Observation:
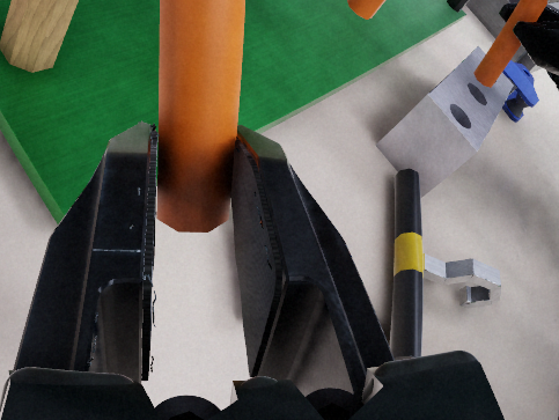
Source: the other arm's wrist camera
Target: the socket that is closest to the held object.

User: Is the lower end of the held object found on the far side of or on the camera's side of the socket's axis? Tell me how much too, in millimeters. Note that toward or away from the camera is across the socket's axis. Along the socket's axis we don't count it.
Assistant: Unclear from this view: probably between 7.0 mm to the camera's side and 4.0 mm to the far side. I'd look again from closer, or from another side.
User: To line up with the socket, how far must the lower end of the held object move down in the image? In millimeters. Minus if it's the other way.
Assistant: 4.2
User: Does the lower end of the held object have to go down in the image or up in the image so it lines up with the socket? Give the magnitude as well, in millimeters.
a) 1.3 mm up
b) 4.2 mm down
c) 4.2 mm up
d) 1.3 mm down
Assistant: b
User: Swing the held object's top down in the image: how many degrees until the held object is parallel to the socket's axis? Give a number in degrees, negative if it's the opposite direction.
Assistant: 9
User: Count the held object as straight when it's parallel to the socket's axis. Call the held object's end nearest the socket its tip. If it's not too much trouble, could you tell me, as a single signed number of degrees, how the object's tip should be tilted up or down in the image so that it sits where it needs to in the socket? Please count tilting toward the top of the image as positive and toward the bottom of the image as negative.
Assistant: +9°
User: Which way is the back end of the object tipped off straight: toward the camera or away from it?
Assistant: The back end is tipped toward the camera.
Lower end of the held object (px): [483, 78]
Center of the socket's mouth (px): [477, 94]
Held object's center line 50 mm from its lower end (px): [524, 16]
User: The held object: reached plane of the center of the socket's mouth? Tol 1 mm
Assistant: No
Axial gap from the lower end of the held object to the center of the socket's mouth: 9.6 mm
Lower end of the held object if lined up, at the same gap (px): [487, 84]
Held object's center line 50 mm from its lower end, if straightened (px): [535, 22]
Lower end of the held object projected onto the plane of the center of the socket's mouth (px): [473, 88]
